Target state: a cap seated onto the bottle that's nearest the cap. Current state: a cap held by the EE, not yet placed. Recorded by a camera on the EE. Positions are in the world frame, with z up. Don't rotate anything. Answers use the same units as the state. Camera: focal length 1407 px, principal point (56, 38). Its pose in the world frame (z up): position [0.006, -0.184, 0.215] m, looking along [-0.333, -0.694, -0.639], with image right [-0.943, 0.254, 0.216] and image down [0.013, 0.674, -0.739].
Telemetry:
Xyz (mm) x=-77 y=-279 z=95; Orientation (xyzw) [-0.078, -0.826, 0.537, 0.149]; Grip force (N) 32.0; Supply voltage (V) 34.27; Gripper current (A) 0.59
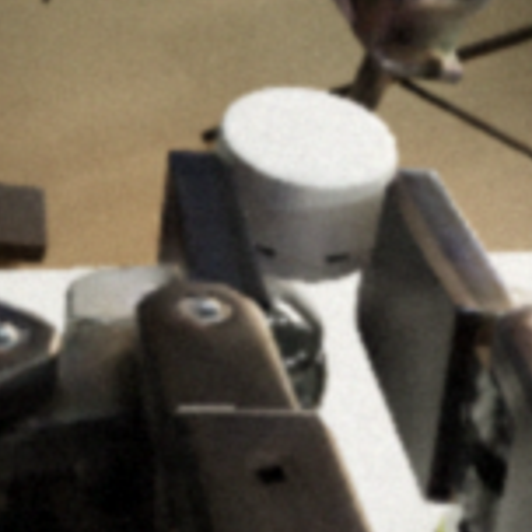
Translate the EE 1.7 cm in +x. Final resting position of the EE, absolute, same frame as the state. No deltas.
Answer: x=-60 y=-279 z=95
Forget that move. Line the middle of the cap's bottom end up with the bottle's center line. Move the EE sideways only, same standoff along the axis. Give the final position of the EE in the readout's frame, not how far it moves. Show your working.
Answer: Now at x=-77 y=-279 z=95
Move by x=-7 y=-4 z=0
x: -77 - 7 = -84
y: -279 - 4 = -283
z: 95 + 0 = 95
Final answer: x=-84 y=-283 z=95
